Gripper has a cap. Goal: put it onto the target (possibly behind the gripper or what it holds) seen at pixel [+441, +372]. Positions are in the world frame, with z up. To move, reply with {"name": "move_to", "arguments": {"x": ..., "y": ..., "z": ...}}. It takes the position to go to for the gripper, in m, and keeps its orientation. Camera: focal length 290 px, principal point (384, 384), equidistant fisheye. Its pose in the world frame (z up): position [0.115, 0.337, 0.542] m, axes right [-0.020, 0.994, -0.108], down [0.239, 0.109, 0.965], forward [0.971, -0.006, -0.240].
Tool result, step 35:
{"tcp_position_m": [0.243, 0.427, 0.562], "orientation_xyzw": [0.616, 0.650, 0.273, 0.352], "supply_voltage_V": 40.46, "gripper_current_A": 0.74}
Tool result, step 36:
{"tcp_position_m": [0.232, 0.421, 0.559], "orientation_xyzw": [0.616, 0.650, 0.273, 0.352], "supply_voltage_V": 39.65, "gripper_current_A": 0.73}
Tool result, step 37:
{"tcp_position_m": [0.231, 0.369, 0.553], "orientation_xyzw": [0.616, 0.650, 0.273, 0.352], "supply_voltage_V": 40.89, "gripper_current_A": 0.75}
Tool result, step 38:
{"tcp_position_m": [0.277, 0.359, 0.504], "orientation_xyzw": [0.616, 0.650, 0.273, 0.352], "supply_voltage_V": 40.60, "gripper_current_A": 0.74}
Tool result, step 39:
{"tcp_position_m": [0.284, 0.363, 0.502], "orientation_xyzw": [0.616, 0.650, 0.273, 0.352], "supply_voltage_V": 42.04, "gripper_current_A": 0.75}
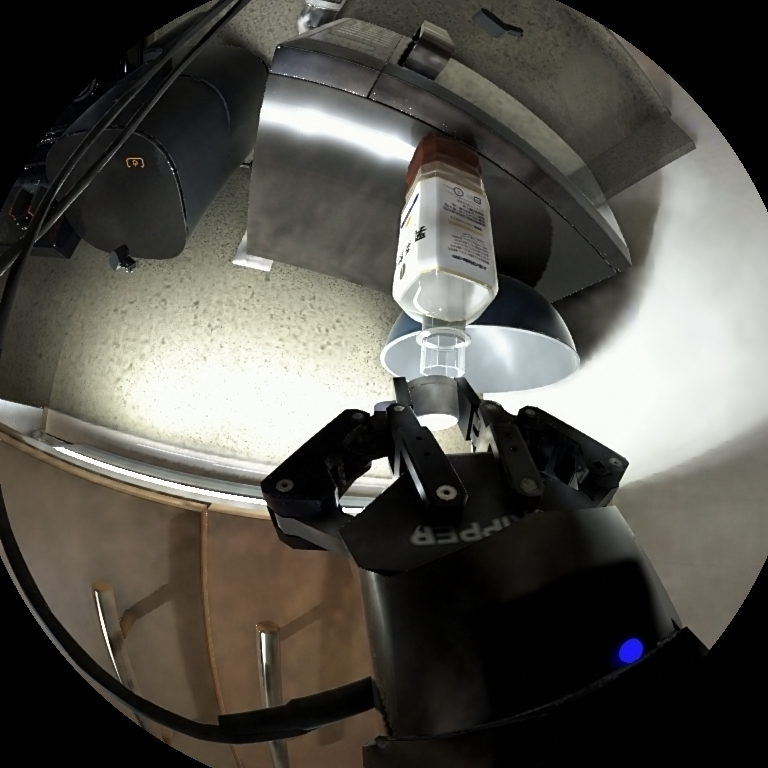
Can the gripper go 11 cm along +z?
{"name": "move_to", "arguments": {"x": 0.284, "y": 0.363, "z": 0.612}}
